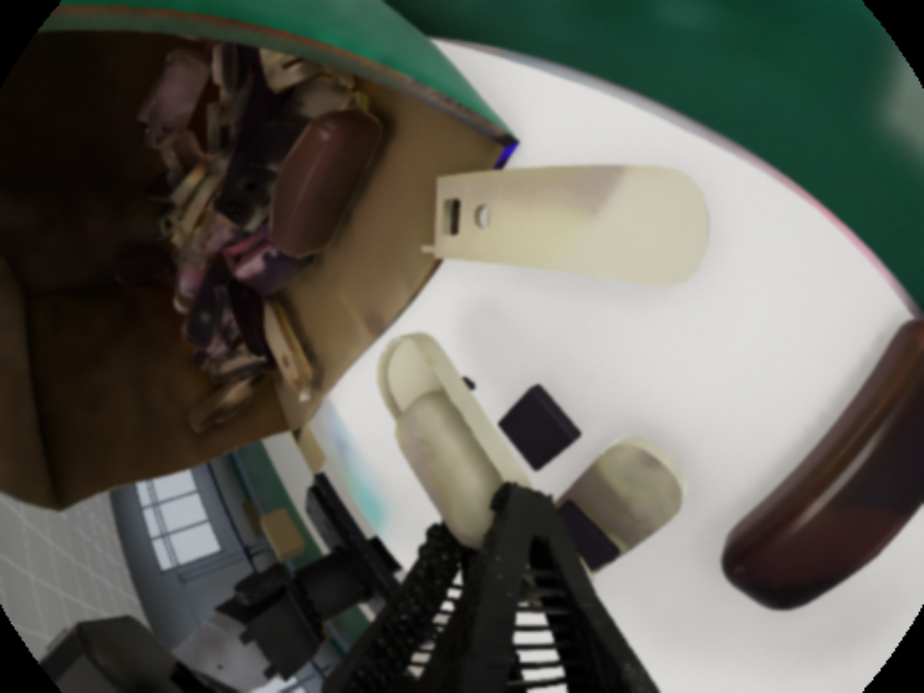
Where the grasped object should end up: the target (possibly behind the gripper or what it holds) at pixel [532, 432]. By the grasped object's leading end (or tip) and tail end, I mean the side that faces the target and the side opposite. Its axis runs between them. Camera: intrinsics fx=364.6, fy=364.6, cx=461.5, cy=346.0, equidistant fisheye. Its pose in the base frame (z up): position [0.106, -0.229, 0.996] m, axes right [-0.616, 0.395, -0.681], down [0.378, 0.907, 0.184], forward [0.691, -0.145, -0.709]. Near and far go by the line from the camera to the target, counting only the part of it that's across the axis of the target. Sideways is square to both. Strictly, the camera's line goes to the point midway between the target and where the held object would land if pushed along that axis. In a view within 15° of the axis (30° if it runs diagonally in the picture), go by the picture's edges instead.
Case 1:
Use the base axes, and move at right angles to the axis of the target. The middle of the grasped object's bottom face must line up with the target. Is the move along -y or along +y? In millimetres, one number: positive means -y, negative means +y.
+4.0
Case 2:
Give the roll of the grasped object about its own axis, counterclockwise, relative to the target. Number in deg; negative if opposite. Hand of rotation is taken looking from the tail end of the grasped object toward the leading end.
-7
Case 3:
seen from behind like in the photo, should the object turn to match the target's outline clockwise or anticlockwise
anticlockwise
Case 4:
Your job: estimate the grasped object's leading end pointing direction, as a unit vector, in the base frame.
[0.00, -0.01, -1.00]
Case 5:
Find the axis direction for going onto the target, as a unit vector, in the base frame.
[0.00, 0.00, -1.00]
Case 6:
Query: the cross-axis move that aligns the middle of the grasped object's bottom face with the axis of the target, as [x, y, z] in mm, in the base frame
[1.3, -4.0, 0.0]
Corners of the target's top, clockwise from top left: x=529, y=386, x=575, y=441, x=535, y=473, x=495, y=423
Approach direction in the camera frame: [0.68, -0.18, 0.71]
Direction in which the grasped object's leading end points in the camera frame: [0.68, -0.19, 0.71]
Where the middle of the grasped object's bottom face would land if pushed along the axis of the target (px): x=539, y=440
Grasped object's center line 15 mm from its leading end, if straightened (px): x=451, y=499
